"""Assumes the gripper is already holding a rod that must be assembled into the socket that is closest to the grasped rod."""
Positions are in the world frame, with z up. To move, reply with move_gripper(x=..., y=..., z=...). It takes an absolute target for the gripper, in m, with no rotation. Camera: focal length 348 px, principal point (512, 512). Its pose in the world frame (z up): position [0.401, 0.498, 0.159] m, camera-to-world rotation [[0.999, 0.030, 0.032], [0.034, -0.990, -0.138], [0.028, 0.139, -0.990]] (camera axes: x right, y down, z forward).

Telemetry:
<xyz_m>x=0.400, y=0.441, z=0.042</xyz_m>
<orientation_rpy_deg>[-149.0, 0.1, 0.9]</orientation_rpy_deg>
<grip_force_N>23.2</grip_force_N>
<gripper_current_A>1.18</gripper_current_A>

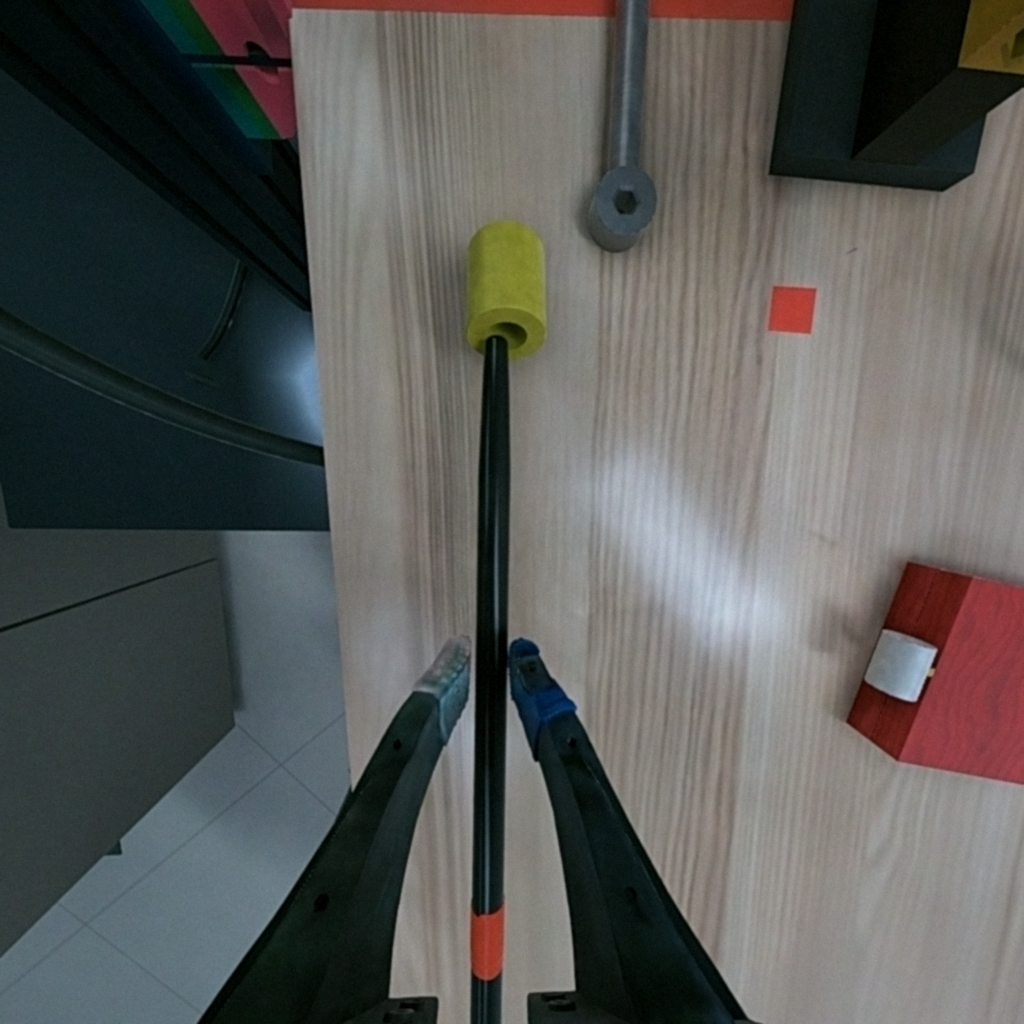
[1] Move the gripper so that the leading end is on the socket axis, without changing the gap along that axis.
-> move_gripper(x=0.403, y=0.441, z=0.042)
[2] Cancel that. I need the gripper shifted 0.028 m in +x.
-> move_gripper(x=0.428, y=0.441, z=0.042)
